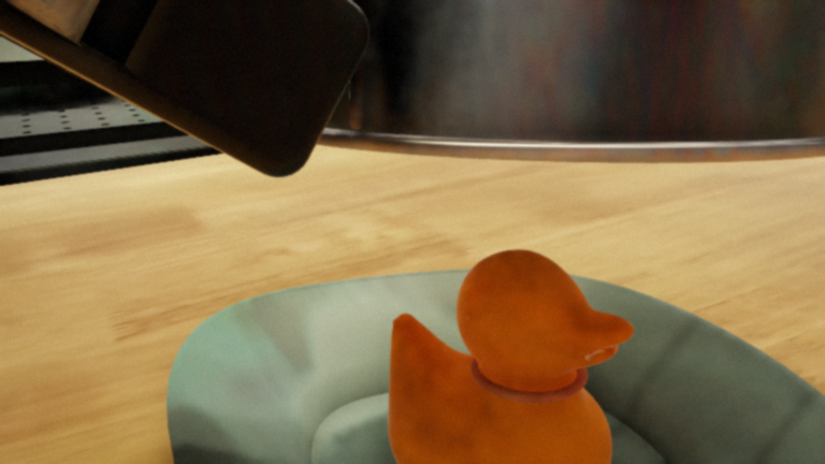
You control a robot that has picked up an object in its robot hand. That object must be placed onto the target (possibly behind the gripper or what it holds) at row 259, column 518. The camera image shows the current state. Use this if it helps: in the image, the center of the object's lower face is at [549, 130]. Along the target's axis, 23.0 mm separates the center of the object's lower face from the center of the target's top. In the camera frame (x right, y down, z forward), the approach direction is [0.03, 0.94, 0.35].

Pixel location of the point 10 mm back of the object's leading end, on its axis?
[551, 72]
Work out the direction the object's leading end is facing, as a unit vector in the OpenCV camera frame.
[0.00, 0.98, 0.22]
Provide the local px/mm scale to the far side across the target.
2.1
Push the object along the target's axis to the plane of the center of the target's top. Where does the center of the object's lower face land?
[544, 252]
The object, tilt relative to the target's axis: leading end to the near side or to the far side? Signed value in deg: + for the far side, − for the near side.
-8
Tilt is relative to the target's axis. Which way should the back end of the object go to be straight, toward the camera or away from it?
Toward the camera, by 8°.
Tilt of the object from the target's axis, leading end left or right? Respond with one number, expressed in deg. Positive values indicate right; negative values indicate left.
0
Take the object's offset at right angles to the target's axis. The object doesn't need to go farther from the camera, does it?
No, it doesn't.
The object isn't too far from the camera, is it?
Yes, it is.
